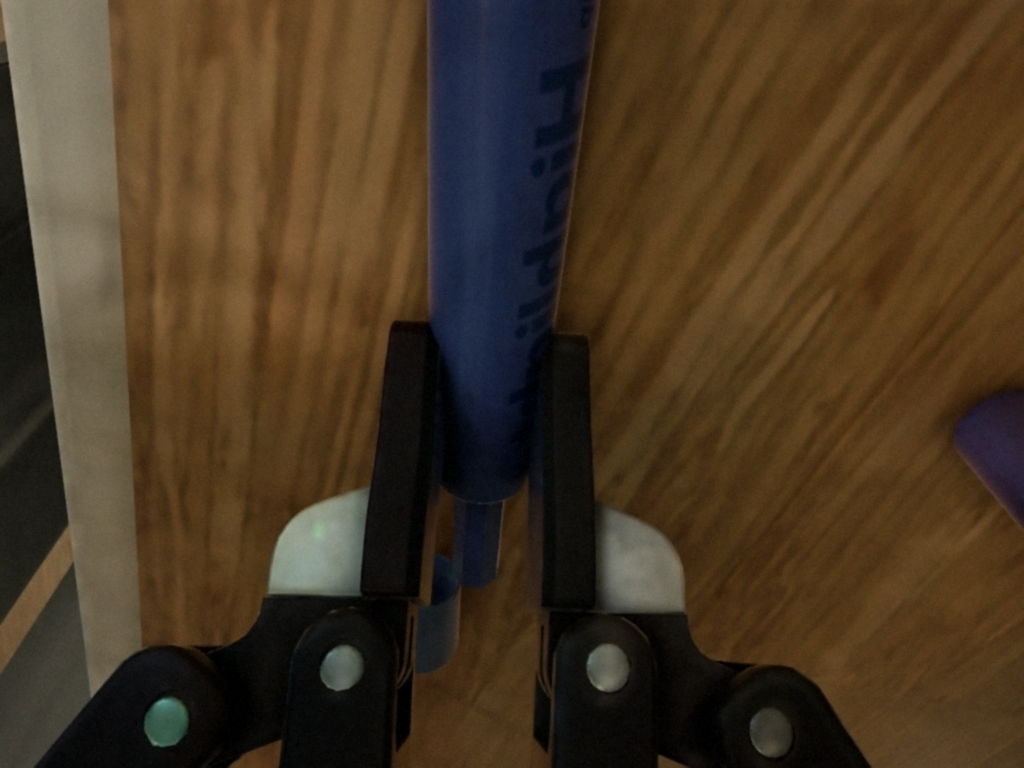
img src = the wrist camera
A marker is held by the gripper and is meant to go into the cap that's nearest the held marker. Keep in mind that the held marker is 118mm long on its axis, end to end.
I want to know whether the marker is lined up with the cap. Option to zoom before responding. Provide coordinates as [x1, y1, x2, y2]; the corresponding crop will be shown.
[330, 410, 650, 730]
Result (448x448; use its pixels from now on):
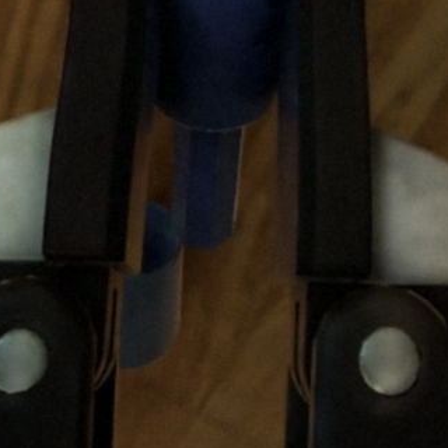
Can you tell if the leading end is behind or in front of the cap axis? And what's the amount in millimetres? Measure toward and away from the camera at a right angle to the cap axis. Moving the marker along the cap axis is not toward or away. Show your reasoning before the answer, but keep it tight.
Leading end at (203, 222), cap at (136, 236)
Gap along the axis ≈ 17.3 mm
Pushed straight in, it lands at (189, 294)
Its miss has a component of 50.5 px toward the viewer
Scale that way ≈ 5.67 px/mm
Offset = 50.5 / 5.67 = 8.9 mm
So: 8.9 mm in front
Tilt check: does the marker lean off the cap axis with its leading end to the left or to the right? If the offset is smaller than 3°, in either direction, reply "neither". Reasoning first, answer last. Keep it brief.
Leading end at (203, 222)
30 mm back along its center line: (214, 61)
If it were straight, that would be at (234, 63)
The difference has a component of 19.9 px to the left
At about 8.45 px/mm, that's 19.9 / 8.45 = 2.4 mm
Its rear end leans asin(2.4 / 30) = 5° that way, so its leading end points to the right
So: Right
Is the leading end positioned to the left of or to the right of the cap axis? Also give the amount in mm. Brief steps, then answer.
Leading end at (203, 222), cap at (136, 236)
Gap along the axis ≈ 17.3 mm
Pushed straight in, it lands at (189, 294)
Its miss has a component of 61.7 px to the right
Scale that way ≈ 6.58 px/mm
Offset = 61.7 / 6.58 = 9.4 mm
So: 9.4 mm right
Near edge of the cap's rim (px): (128, 273)
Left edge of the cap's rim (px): (93, 230)
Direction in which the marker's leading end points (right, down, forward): [-0.08, 0.80, 0.60]
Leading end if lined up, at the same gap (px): (145, 162)
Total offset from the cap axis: 12.9 mm
